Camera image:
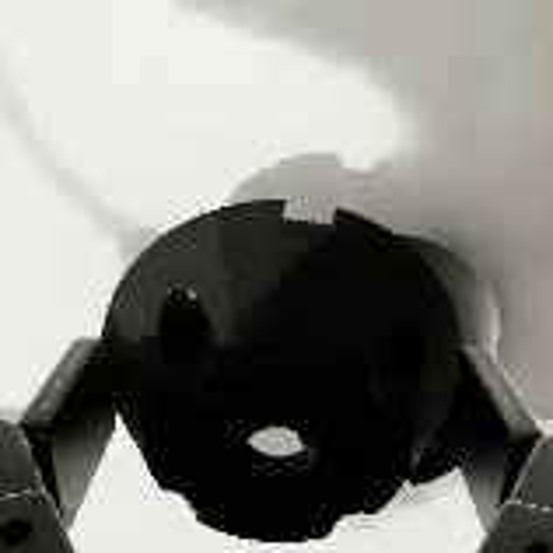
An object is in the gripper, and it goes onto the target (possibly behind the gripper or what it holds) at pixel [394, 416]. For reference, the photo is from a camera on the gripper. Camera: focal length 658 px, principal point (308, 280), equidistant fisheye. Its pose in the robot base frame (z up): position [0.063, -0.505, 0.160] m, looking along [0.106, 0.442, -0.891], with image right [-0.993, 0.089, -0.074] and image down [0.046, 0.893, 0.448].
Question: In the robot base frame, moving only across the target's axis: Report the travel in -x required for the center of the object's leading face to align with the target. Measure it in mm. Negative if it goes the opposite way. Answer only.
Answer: +22.7
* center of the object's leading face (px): (280, 373)
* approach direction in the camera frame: [0.07, -0.45, 0.89]
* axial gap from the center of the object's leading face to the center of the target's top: 14.9 mm
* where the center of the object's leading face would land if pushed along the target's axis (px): (288, 335)
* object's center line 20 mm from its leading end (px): (278, 438)
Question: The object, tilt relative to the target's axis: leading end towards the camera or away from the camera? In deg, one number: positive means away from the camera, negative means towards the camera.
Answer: 0
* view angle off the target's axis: 39°
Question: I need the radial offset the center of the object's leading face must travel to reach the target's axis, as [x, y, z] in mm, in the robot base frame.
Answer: [-22.7, 23.8, 0.0]
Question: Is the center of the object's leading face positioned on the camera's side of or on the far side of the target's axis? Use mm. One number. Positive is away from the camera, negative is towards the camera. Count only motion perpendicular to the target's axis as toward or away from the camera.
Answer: -21.4
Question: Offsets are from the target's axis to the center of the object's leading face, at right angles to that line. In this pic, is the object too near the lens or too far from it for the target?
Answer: Too near
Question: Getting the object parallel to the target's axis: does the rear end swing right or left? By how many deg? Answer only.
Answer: left, 5°
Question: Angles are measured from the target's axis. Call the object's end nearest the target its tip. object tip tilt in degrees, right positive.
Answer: -5
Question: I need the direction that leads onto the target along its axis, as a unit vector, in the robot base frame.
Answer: [0.00, 0.00, -1.00]
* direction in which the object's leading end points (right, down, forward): [-0.02, -0.45, 0.90]
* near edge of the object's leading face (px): (279, 198)
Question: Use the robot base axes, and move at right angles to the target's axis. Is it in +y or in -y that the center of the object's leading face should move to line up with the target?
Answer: +y
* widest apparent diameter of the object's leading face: 362 px
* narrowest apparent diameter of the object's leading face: 301 px
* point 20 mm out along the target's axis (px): (396, 474)
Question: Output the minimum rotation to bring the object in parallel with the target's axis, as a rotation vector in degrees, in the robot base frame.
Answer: [0, 5, 0]
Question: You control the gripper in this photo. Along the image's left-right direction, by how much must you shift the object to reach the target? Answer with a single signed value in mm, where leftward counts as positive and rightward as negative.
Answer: -25.0 mm
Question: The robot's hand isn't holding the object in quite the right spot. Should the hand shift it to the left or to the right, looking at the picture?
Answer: It should shift it to the right.
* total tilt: 5°
